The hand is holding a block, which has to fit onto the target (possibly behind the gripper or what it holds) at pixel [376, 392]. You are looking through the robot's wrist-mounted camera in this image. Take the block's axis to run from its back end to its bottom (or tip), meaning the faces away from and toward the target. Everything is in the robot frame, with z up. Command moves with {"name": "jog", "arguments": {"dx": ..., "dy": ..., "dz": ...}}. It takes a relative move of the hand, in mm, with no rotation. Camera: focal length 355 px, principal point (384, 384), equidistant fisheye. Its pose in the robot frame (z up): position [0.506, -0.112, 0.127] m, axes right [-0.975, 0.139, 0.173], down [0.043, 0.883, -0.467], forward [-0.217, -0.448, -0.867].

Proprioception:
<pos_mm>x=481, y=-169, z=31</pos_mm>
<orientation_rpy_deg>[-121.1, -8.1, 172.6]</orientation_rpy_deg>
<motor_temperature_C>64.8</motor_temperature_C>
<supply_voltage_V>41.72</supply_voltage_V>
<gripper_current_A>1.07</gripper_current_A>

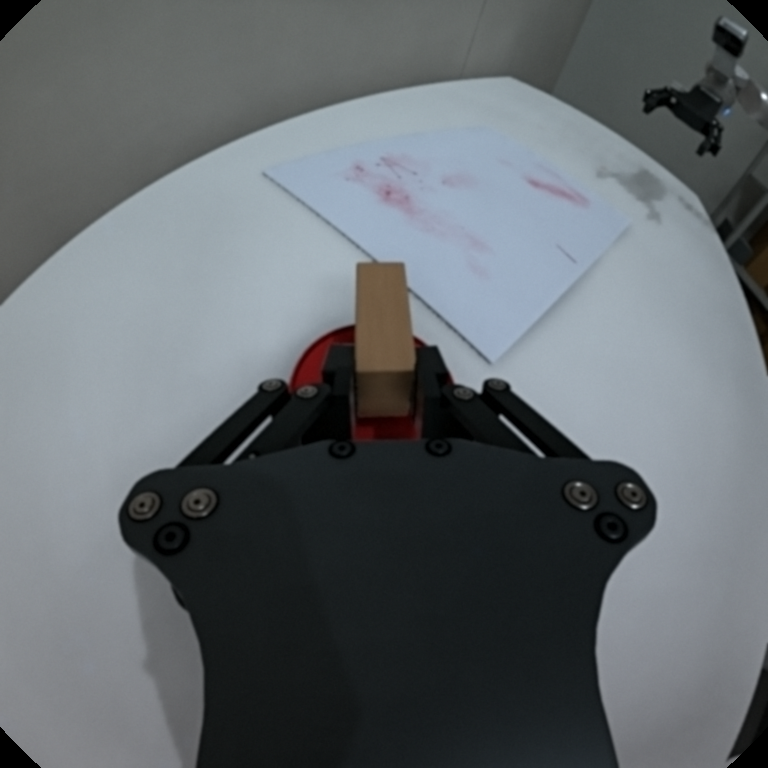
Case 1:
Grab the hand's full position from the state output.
x=481, y=-169, z=31
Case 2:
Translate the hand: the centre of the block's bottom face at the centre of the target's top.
{"name": "jog", "arguments": {"dx": 3, "dy": 11, "dz": -3}}
